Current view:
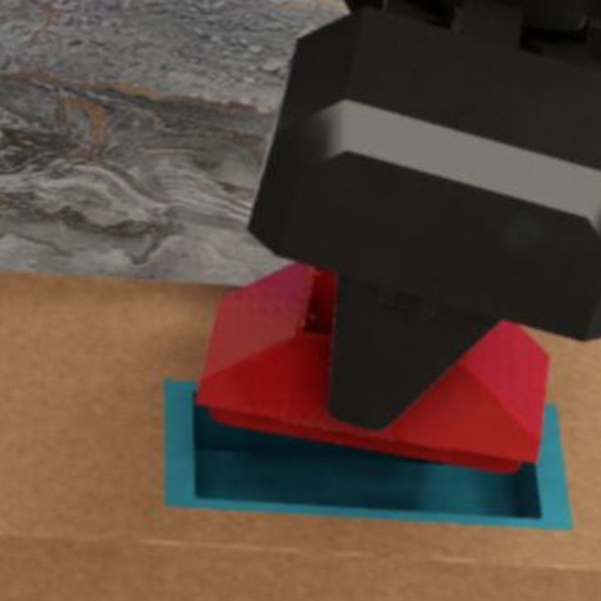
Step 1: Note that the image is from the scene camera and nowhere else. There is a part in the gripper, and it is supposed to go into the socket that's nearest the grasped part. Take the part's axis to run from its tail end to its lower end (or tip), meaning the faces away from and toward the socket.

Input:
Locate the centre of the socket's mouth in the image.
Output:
[364, 453]

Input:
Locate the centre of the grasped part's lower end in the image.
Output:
[369, 413]

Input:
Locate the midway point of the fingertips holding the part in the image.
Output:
[369, 376]

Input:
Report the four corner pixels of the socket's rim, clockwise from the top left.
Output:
[192, 390], [528, 411], [542, 519], [195, 498]

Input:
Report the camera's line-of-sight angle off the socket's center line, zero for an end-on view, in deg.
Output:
52.4°

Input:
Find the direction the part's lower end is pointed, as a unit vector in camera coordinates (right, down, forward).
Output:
[-0.12, 0.84, 0.53]

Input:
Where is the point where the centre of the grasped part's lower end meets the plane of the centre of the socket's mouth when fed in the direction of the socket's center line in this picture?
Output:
[363, 454]

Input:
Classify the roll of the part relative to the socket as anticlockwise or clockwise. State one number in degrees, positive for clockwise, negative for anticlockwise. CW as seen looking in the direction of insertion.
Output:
8.8

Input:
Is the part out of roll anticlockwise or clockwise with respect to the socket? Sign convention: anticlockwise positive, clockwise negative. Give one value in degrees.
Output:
-8.8

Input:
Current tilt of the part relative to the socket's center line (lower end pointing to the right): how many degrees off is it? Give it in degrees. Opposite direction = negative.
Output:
-1.4

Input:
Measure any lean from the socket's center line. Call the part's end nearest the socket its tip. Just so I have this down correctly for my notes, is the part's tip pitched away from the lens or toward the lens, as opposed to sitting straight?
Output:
Toward
